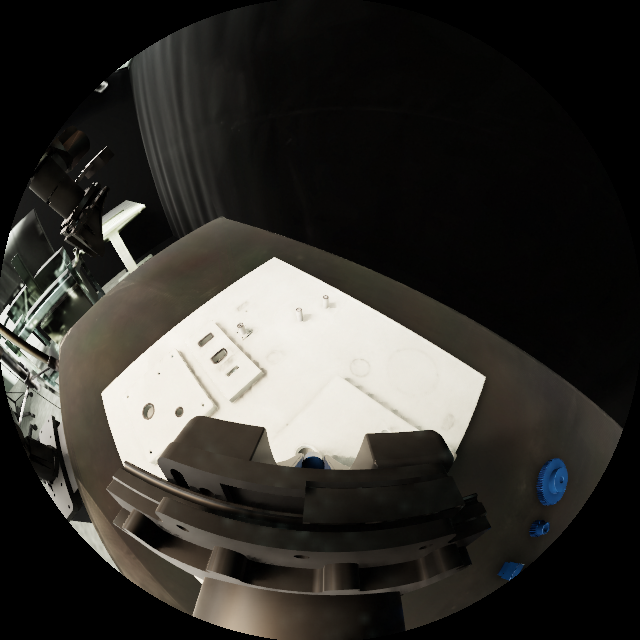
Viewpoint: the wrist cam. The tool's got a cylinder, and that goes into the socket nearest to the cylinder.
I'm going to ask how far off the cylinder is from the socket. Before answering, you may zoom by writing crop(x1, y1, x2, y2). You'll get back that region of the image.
crop(260, 420, 360, 520)
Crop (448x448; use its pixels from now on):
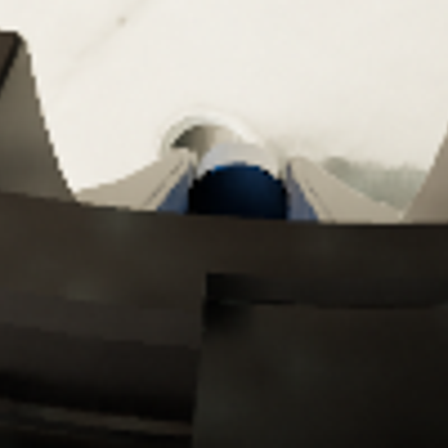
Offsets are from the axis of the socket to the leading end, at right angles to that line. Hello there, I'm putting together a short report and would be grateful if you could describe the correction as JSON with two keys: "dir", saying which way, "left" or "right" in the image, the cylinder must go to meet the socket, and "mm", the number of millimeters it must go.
{"dir": "left", "mm": 7.3}
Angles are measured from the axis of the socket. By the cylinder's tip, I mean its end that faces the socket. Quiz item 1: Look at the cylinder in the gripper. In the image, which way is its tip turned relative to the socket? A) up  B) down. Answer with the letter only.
A
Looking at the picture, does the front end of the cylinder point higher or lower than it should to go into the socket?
higher
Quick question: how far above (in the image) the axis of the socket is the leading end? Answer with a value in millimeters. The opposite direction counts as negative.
-5.4
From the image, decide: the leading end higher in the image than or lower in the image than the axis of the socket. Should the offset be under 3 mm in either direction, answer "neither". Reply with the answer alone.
Lower
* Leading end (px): (237, 179)
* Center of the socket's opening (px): (202, 155)
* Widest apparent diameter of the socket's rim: 87 px
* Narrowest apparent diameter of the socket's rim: 82 px
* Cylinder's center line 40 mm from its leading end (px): (238, 206)
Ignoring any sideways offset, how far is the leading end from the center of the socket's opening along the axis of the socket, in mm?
Can't tell exactly when looking along the axis: probably 3 to 25 mm. A look from the side would settle it.
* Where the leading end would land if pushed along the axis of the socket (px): (240, 181)
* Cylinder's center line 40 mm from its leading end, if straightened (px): (219, 160)
